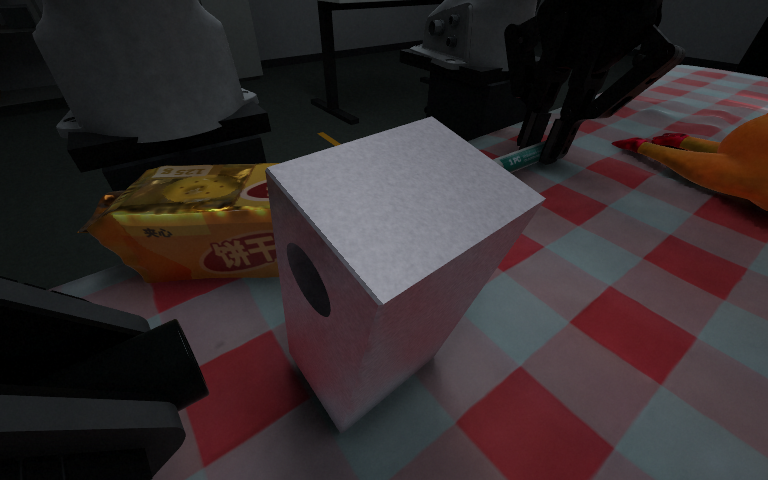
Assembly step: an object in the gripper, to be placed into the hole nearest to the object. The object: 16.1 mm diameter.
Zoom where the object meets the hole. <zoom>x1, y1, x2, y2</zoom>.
<zoom>30, 100, 410, 480</zoom>
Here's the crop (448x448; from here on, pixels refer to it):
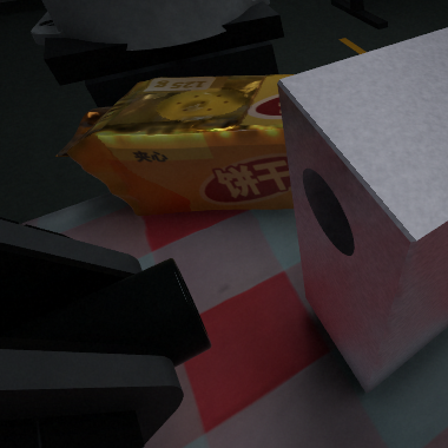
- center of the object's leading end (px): x=192, y=301
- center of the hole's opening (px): x=327, y=212
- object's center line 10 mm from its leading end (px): x=122, y=336
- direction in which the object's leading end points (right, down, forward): [0.77, -0.35, 0.53]
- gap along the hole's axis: 26 mm
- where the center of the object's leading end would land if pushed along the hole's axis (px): x=331, y=225
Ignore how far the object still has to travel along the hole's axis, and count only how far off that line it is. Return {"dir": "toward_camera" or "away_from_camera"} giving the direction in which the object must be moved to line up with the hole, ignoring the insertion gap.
{"dir": "toward_camera"}
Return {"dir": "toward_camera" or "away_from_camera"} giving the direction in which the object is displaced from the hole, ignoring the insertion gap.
{"dir": "away_from_camera"}
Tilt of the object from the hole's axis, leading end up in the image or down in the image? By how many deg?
down, 2.9°
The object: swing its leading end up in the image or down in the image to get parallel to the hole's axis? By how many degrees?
up, 2.9°
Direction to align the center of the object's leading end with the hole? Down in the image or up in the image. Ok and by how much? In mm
up, 3 mm
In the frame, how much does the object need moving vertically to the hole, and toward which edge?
3 mm, toward the top edge
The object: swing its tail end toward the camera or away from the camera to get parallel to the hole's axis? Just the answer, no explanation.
away
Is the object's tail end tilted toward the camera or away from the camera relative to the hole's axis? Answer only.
toward
